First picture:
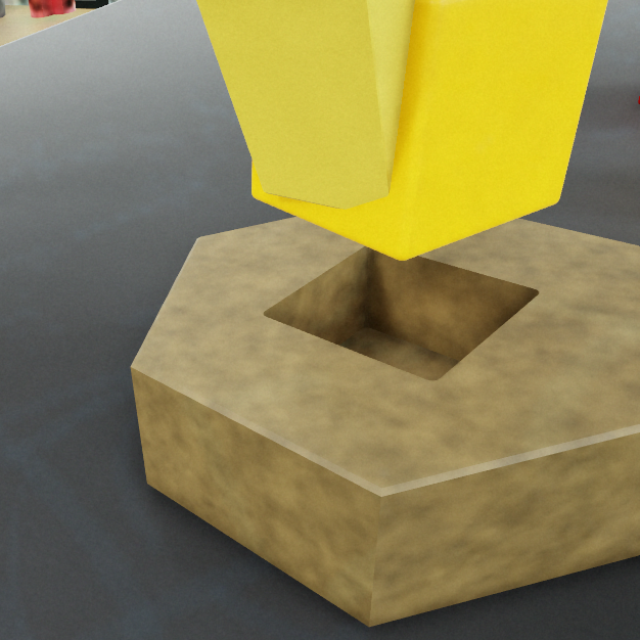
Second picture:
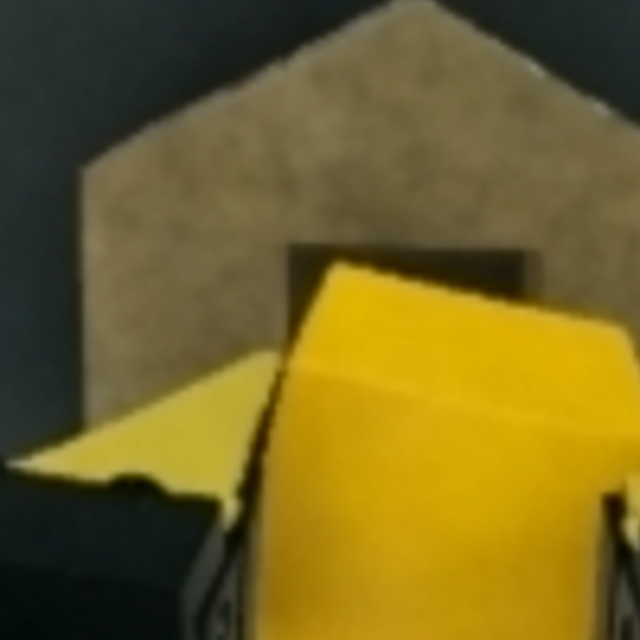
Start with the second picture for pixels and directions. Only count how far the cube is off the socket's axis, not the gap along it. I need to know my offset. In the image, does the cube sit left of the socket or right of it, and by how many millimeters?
Right of it, 4 mm

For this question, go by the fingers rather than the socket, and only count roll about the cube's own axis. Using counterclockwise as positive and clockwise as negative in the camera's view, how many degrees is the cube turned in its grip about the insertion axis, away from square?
-11.4°

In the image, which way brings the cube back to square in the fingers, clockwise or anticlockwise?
anticlockwise

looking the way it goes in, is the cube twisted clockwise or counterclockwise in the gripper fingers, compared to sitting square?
clockwise

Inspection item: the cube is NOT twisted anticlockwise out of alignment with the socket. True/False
True

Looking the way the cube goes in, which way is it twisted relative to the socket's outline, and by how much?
Clockwise, 11.5°

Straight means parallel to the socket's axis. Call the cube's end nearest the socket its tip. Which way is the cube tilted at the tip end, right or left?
Right
